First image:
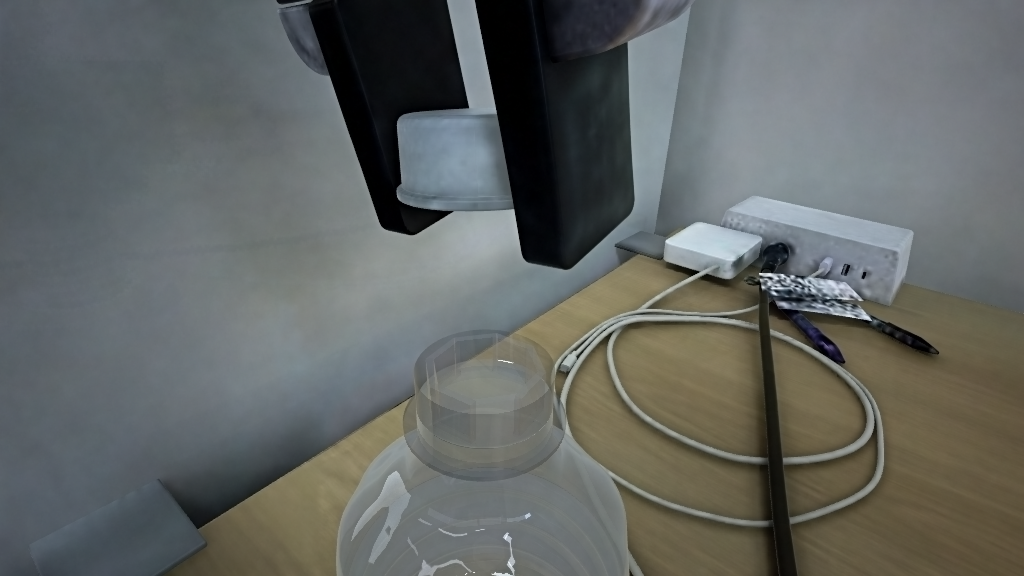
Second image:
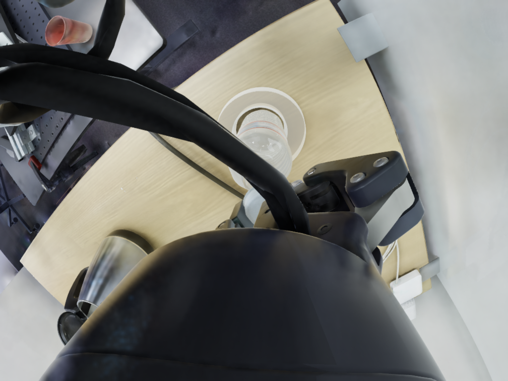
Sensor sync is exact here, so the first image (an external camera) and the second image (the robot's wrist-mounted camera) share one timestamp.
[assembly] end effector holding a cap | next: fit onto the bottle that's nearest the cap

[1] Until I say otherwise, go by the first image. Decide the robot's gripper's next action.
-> Tilt the cap's rear end 3 degrees right and 6 degrees to the near side, pivoting on its leading end. Shift the cap 5 mm to the near side. Then push it straight on.
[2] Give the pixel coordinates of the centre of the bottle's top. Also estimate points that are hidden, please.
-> [484, 365]
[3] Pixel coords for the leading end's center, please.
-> [489, 191]
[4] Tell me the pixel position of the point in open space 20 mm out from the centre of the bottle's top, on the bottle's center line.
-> [484, 264]
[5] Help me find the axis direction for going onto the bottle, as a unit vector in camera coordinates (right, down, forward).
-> [-0.02, 0.89, 0.46]
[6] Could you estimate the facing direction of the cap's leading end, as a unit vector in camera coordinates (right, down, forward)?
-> [0.04, 0.93, 0.36]
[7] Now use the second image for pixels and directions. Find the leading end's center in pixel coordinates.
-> [263, 202]
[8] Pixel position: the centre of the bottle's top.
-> [258, 181]
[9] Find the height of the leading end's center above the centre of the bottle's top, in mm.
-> 31 mm
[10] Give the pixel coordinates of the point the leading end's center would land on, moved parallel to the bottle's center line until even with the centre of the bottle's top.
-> [263, 183]
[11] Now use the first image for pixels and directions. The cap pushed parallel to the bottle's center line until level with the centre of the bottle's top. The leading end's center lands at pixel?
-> [489, 351]
